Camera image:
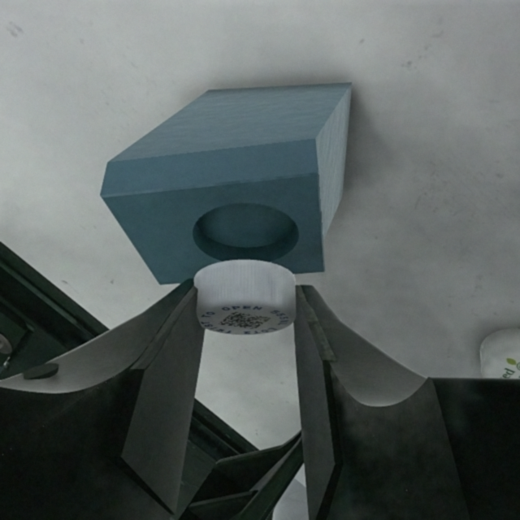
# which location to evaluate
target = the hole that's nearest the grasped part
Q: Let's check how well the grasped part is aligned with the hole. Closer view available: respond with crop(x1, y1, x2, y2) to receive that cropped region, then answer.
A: crop(100, 130, 350, 380)
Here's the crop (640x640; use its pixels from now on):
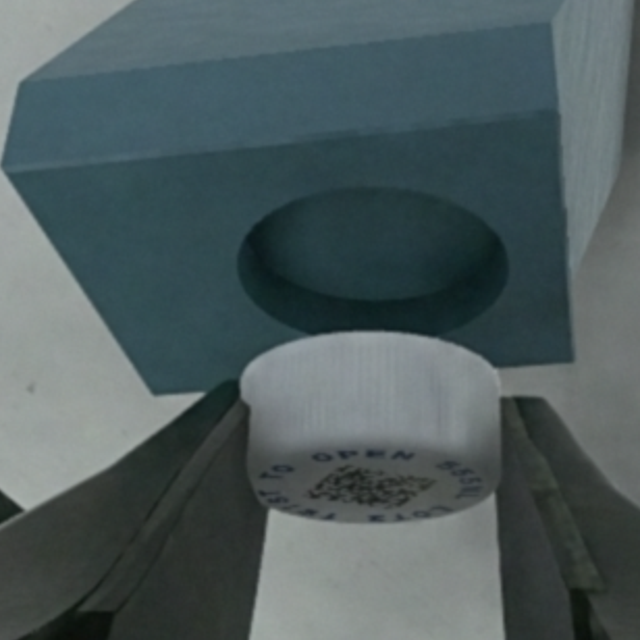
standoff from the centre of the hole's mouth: 19.0 mm
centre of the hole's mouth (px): (373, 272)
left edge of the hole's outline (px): (237, 270)
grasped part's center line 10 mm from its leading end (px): (370, 467)
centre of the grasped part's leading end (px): (370, 386)
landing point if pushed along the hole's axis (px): (372, 255)
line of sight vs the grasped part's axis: 66.9 degrees
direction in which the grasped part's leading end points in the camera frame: [-0.01, -0.90, 0.43]

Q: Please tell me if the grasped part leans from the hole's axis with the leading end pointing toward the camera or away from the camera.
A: toward

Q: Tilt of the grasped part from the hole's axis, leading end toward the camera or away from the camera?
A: toward

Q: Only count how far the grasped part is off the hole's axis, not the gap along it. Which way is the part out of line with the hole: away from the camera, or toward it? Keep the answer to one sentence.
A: It is out of line toward the camera.

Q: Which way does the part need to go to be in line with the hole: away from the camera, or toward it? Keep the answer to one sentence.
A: It needs to go away from the camera.
